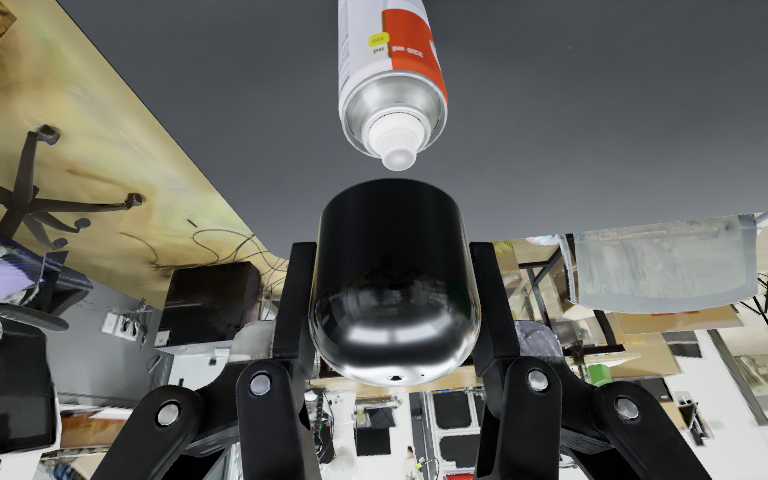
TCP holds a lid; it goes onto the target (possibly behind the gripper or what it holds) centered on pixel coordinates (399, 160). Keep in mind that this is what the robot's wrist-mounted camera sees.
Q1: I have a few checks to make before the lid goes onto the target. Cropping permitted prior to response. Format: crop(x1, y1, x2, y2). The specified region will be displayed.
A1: crop(180, 60, 550, 430)
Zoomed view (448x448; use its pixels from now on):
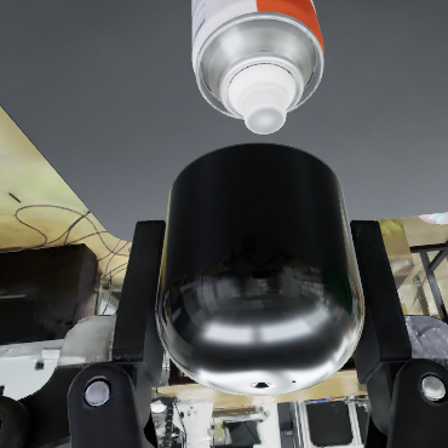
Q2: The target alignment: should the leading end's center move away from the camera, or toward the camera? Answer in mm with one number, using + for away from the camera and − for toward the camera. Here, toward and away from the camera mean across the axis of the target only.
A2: 4.0
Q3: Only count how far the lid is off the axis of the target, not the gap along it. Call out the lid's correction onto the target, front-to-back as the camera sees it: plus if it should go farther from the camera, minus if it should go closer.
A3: +4.0 mm
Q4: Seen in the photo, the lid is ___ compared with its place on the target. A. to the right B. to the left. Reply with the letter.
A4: B
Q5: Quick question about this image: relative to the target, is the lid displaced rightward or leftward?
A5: It's displaced leftward.
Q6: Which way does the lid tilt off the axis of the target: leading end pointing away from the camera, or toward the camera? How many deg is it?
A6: 7° away
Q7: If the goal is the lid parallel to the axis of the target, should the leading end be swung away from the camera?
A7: no
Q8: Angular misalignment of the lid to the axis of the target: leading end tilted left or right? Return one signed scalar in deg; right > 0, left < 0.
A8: 3
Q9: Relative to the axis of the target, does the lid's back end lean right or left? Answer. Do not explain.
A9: left
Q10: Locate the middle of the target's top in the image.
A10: (265,121)
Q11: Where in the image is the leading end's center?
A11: (255,206)
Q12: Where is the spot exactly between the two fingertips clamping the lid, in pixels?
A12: (256,230)
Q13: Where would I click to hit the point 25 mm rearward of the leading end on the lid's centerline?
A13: (258,278)
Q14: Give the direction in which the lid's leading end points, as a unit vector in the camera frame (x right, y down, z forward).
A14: [-0.01, -0.80, 0.60]
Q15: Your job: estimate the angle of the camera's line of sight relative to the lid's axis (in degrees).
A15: 51
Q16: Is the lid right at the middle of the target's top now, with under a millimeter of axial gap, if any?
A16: no
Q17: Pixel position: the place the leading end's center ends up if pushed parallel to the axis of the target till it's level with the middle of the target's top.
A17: (247,115)
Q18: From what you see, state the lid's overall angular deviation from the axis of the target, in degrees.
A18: 8
